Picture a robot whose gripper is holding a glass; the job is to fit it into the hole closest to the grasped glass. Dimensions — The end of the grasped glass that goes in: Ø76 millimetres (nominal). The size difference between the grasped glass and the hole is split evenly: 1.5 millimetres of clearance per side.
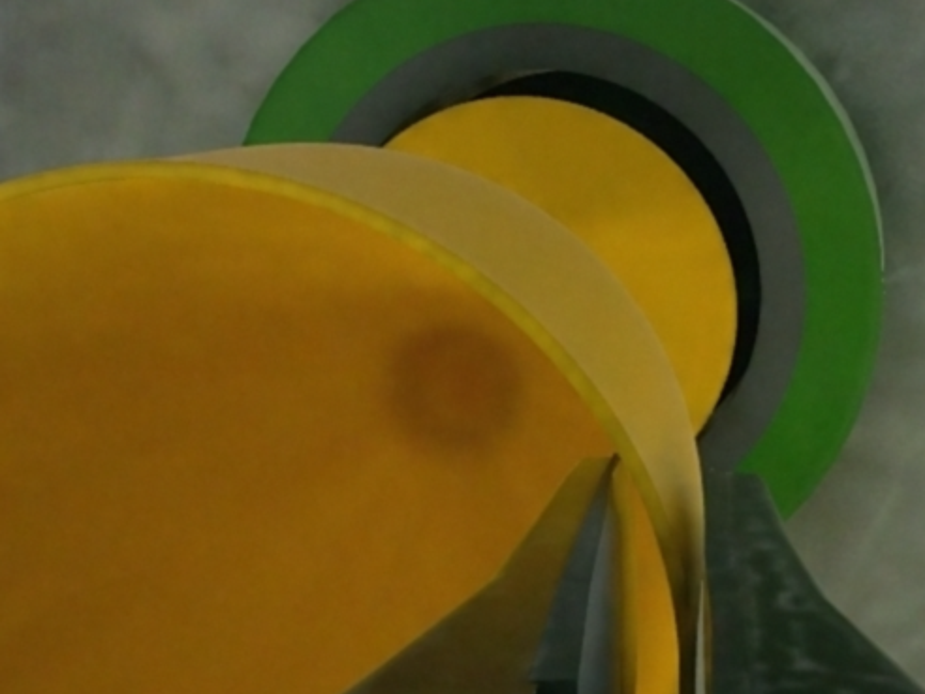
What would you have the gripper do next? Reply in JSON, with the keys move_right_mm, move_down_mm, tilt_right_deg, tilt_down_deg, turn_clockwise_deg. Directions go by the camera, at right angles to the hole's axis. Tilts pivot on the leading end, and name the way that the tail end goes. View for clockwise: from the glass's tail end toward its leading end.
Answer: {"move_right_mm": 2.6, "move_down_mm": -3.0, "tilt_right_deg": -2, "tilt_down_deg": -2, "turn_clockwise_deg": 0}
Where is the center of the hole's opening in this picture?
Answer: [545, 291]
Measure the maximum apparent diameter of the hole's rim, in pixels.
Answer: 437 px
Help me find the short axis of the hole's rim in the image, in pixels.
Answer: 418 px
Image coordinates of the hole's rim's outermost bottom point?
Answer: [549, 500]
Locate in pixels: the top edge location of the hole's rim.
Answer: [539, 69]
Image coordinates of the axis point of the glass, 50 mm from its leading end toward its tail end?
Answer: [471, 369]
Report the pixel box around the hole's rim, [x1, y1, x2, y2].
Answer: [334, 69, 760, 501]
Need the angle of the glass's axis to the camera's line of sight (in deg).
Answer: 14°
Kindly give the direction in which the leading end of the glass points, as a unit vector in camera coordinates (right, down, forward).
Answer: [0.05, -0.25, 0.97]
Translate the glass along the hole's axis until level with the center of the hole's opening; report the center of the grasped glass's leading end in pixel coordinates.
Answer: [531, 307]
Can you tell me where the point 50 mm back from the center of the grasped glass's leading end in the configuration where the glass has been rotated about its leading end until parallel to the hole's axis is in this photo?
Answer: [457, 357]
